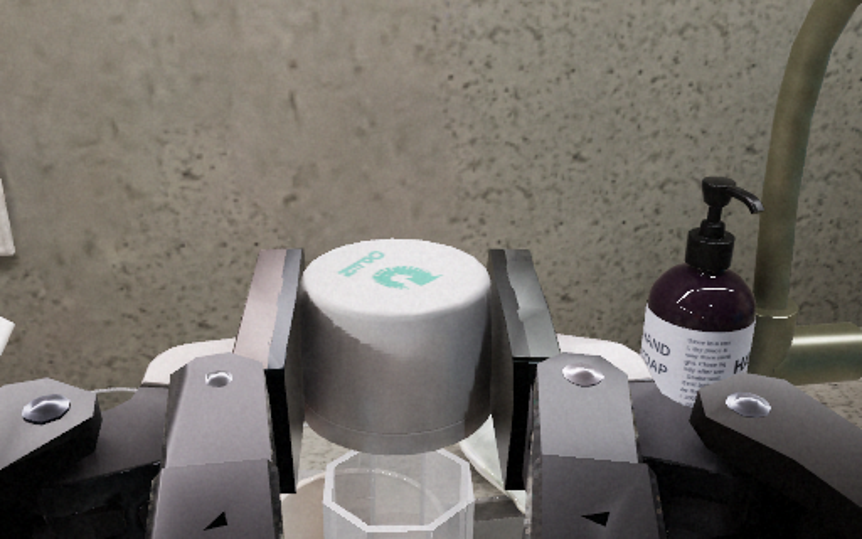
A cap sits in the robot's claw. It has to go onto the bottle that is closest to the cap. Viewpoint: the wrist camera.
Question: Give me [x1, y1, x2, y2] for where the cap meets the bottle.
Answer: [160, 139, 560, 539]
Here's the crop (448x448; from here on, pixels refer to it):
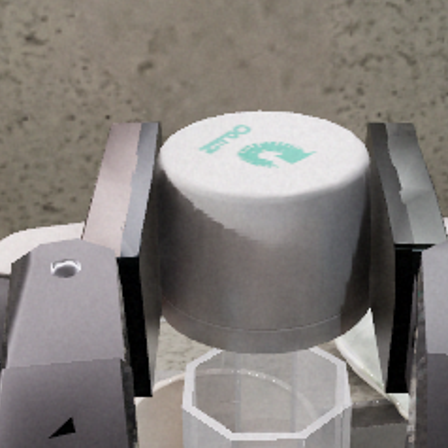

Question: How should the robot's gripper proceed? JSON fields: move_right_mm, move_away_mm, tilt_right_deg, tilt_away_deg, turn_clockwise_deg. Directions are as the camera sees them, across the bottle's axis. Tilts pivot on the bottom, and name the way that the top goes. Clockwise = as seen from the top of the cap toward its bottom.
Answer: {"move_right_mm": 0.3, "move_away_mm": -2.5, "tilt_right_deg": 0, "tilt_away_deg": 1, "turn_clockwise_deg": 0}

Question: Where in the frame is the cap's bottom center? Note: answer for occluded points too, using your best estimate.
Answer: [264, 290]

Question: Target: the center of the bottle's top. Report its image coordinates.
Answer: [266, 384]

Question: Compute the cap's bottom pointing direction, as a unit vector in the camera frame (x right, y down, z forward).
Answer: [-0.01, 0.91, 0.42]

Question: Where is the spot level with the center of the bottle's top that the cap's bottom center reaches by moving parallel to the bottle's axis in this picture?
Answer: [264, 374]
